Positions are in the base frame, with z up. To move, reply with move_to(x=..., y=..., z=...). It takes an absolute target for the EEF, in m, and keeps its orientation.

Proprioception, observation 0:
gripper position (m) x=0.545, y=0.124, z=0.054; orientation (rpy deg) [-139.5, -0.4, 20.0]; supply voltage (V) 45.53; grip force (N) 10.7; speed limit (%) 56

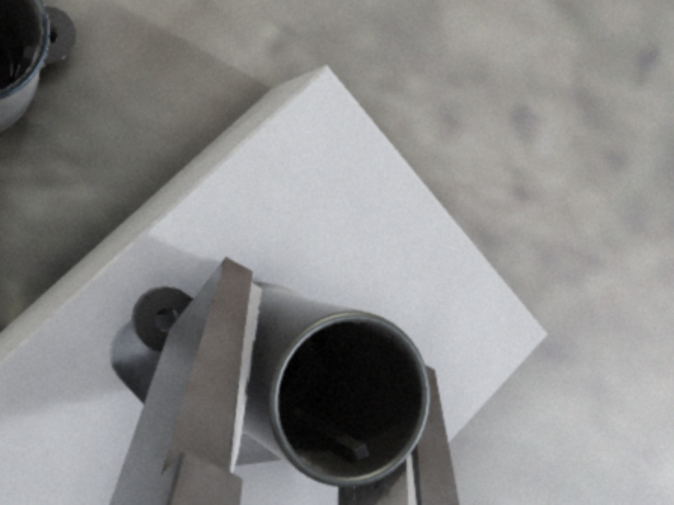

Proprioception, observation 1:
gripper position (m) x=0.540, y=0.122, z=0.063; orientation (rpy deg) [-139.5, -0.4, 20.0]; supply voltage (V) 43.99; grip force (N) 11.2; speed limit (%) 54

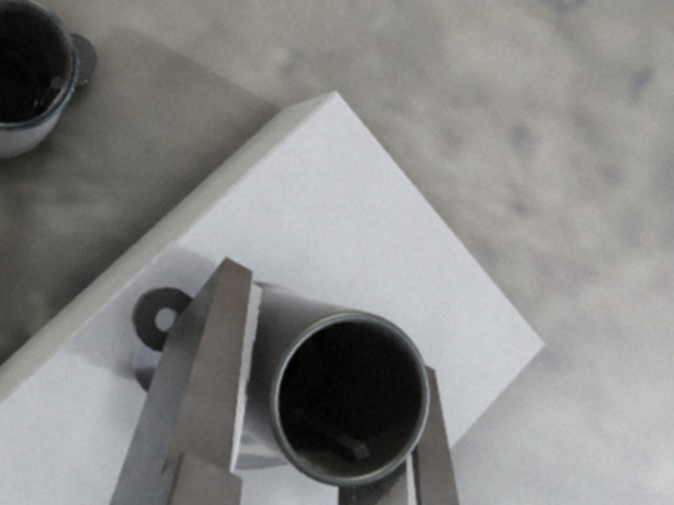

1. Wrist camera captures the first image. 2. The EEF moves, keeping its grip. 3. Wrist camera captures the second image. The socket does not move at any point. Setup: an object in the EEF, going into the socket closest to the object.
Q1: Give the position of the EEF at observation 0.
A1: x=0.545, y=0.124, z=0.054

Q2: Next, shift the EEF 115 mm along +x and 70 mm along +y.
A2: move_to(x=0.655, y=0.192, z=0.063)
